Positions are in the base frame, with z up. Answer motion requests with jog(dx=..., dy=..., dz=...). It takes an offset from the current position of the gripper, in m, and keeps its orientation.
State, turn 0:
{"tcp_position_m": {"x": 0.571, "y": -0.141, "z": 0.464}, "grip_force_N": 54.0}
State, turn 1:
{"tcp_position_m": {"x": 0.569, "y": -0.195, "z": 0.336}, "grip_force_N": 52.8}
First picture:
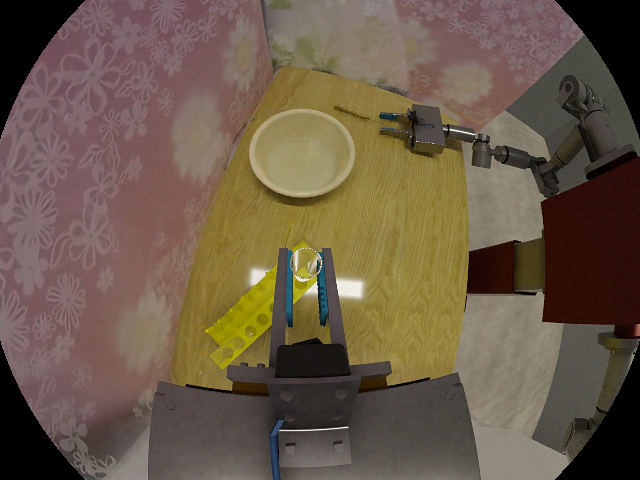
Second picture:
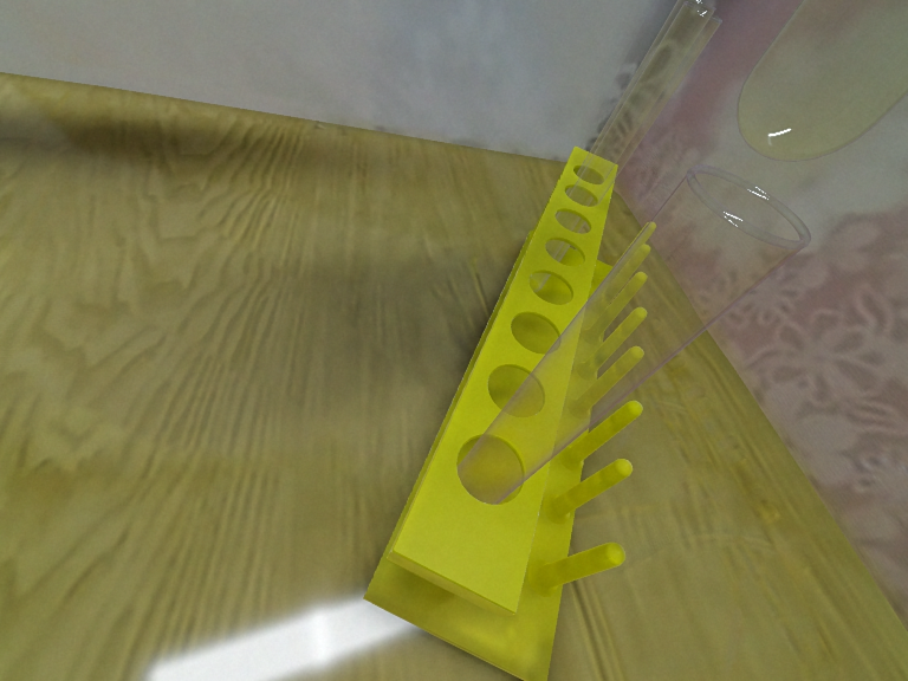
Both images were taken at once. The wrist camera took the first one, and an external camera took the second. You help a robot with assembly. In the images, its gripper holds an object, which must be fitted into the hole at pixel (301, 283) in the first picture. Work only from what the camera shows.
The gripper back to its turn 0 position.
jog(dx=0.002, dy=0.054, dz=0.128)
